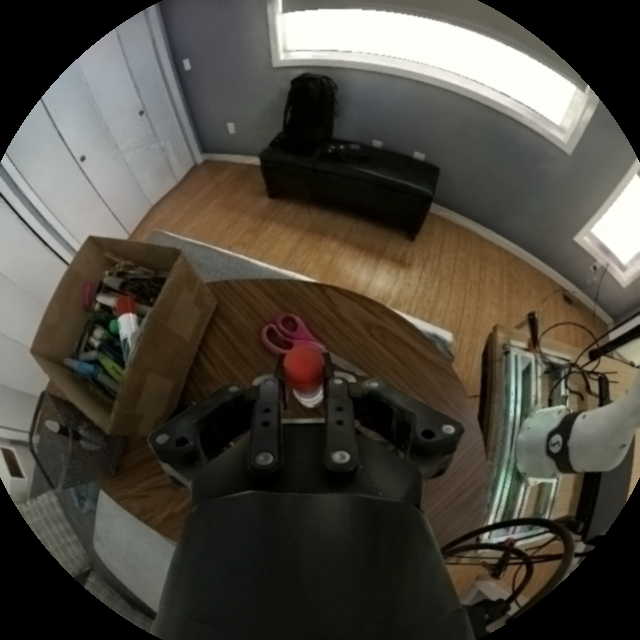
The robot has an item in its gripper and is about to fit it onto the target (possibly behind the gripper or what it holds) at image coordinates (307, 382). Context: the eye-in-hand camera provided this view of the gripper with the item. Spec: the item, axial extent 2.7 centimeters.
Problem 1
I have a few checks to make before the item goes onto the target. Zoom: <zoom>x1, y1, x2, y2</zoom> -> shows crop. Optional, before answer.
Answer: <zoom>250, 330, 350, 430</zoom>
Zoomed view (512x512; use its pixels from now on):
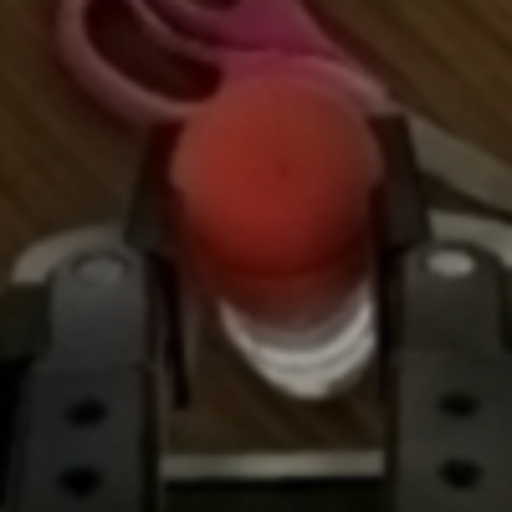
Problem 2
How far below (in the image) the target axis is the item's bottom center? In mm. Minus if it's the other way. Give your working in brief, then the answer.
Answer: Bottom at (283, 232), target at (292, 271)
Gap along the axis ≈ 6.5 mm
Pushed straight on, it lands at (285, 240)
Its miss has a component of 30.4 px up in the image
Scale that way ≈ 6.75 px/mm
Offset = 30.4 / 6.75 = 4.5 mm
Answer: -4.5
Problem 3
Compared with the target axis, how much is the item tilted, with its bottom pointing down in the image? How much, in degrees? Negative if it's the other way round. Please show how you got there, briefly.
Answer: Bottom at (283, 232)
20 mm back along its center line: (278, 187)
If it were straight, that would be at (275, 202)
The difference has a component of 15.5 px up in the image
At about 7.74 px/mm, that's 15.5 / 7.74 = 2.0 mm
Its upper end leans asin(2.0 / 20) = 6° that way, so its bottom points down in the image
Answer: +6
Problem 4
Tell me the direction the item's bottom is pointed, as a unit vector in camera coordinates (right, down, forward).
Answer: [-0.02, 0.49, 0.87]
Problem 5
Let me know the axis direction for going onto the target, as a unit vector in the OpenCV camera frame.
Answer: [-0.01, 0.40, 0.92]
